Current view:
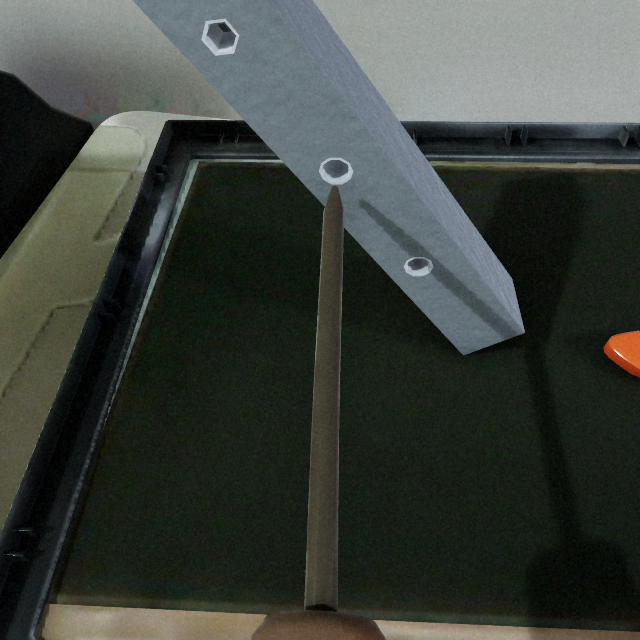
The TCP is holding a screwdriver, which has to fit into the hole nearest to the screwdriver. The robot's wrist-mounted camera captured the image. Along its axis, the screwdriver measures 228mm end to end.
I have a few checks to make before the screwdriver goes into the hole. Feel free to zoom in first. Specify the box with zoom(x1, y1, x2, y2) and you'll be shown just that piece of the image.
zoom(280, 130, 410, 260)
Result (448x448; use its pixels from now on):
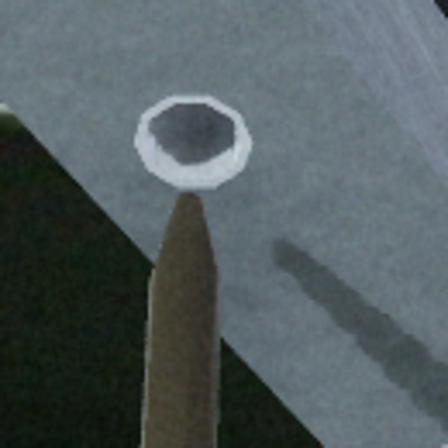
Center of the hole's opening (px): [193, 142]
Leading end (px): [188, 203]
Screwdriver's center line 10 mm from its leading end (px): [185, 288]
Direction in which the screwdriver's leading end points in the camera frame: [0.04, -0.80, 0.60]
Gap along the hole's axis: 4.8 mm
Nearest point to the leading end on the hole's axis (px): [191, 178]
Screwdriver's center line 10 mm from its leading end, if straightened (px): [184, 283]
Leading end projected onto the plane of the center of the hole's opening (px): [189, 167]
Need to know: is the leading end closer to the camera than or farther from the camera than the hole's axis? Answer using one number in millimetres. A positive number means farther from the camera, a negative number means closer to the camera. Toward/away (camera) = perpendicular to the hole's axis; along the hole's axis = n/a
2.4
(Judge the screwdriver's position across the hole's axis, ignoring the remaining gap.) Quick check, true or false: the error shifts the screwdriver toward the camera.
False
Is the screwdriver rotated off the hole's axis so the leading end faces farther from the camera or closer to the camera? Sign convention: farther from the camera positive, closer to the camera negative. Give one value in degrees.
-3
